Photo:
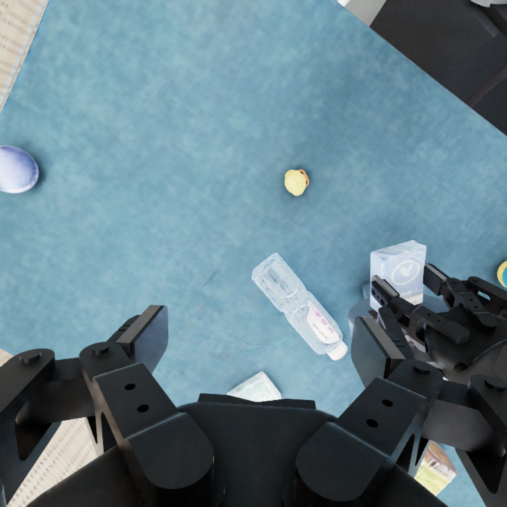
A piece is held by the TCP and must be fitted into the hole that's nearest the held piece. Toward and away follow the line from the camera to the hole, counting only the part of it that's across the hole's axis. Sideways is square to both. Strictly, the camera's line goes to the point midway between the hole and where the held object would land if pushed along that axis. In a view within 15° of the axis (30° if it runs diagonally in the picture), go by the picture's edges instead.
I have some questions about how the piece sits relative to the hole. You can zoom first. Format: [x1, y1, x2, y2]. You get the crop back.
[330, 230, 480, 380]
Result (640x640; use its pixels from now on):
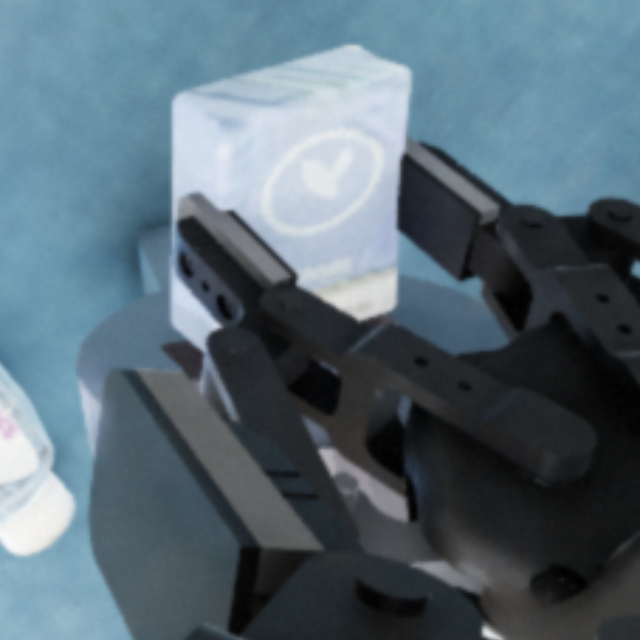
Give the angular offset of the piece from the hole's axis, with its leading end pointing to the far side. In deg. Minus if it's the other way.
14
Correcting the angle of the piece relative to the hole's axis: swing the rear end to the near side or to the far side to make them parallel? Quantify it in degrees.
Far side, 14°
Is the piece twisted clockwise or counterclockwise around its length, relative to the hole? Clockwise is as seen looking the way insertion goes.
Counterclockwise
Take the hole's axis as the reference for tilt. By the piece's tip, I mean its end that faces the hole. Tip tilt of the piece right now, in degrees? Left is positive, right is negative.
+6°
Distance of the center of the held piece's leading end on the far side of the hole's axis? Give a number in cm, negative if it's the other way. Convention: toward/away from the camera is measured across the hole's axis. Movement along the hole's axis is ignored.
0.0
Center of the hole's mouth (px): (286, 344)
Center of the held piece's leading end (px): (283, 321)
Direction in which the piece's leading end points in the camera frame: [0.19, 0.87, 0.46]
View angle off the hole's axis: 65°
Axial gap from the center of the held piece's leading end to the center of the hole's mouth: 0.7 cm
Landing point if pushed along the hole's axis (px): (286, 345)
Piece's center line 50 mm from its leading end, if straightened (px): (260, 148)
